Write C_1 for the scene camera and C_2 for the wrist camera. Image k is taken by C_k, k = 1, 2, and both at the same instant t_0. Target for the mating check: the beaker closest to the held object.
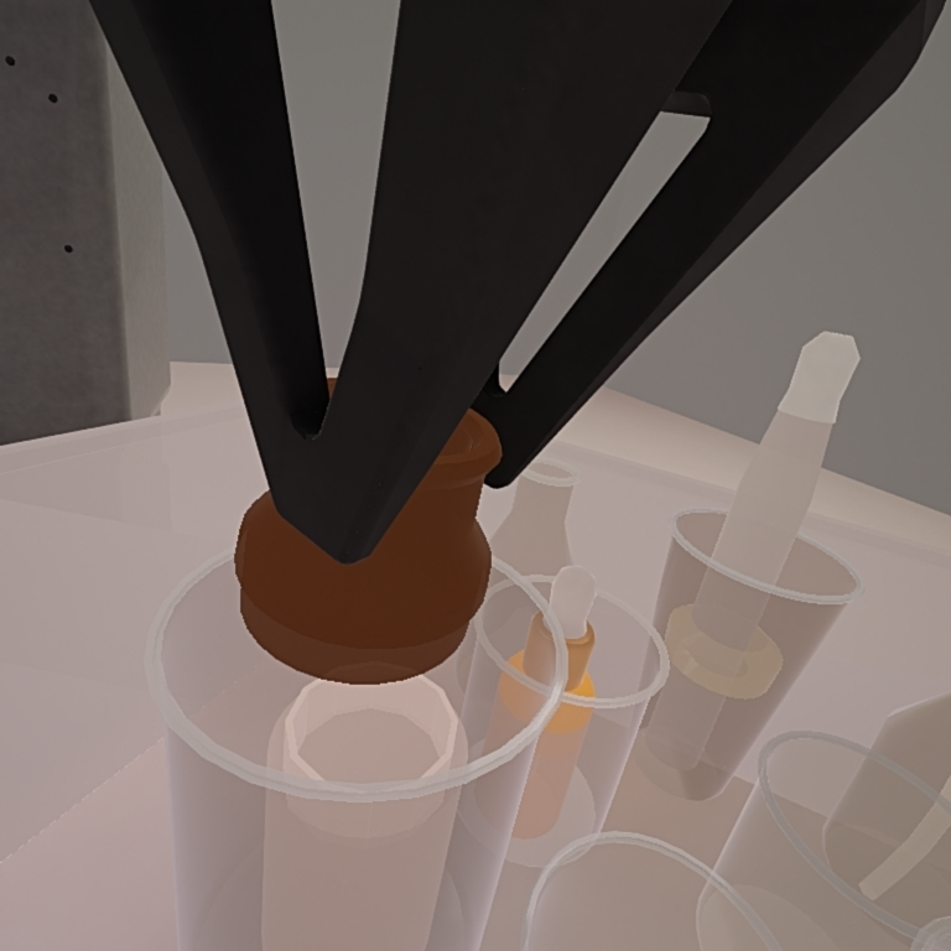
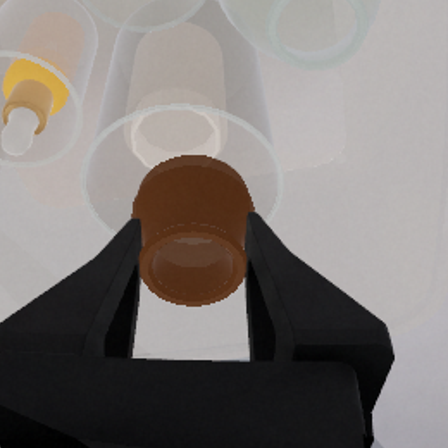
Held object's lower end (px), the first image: (361, 595)
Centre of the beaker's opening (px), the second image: (181, 191)
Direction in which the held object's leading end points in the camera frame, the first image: [-0.24, 0.88, 0.42]
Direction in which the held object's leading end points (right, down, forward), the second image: [0.07, -0.66, 0.75]
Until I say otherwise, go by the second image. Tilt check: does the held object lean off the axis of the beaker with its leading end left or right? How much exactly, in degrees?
0°
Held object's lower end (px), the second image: (193, 202)
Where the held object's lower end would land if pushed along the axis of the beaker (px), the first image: (358, 622)
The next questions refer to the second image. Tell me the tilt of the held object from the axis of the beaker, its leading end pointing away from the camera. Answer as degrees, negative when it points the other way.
6
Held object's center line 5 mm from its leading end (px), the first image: (365, 572)
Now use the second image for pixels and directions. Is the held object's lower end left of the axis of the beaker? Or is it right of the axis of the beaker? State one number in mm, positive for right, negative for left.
4.1
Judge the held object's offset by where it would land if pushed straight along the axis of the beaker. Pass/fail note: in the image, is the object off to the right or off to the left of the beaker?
Off to the right
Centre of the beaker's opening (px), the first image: (375, 612)
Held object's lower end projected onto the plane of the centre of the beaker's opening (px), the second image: (193, 190)
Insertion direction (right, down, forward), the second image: [0.07, -0.73, 0.68]
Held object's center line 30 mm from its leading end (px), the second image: (192, 262)
